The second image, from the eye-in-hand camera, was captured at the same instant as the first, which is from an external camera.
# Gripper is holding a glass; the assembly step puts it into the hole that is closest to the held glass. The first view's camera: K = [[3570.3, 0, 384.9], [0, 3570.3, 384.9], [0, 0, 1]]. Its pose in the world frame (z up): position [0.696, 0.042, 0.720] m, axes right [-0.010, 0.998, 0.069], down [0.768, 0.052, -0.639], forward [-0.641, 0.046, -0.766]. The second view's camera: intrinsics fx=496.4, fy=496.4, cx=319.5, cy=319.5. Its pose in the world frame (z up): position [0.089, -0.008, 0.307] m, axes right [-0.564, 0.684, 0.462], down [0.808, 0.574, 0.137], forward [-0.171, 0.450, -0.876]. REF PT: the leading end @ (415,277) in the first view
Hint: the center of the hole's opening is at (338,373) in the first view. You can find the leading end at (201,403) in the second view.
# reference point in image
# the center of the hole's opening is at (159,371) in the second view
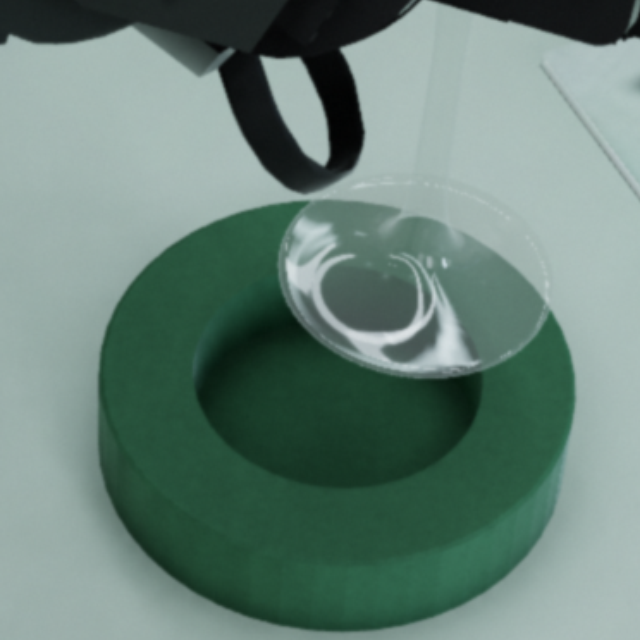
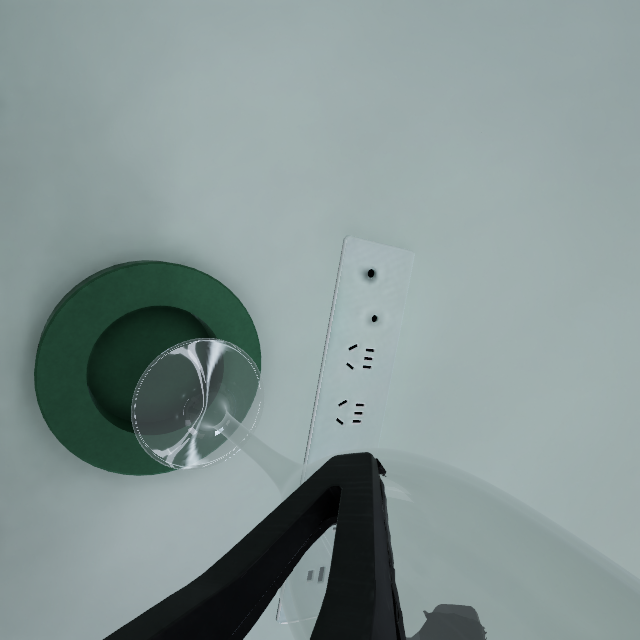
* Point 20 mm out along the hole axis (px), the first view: (343,322)
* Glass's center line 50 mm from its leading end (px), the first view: (438,130)
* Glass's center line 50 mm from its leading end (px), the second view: (237,435)
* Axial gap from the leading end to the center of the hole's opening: 37.0 mm
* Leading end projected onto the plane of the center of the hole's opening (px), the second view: (184,385)
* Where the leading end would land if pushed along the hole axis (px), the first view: (404,374)
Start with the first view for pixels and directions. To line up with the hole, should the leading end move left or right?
Left
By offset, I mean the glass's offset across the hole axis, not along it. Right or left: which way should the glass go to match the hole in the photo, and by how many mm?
Left, 16.7 mm
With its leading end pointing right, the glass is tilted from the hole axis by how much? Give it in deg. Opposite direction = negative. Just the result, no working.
-2
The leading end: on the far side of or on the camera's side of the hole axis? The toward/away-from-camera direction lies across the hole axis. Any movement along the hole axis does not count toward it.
Far side
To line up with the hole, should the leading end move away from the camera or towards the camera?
Towards
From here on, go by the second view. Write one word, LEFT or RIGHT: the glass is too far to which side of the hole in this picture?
RIGHT
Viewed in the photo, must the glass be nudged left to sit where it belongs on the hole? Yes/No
Yes
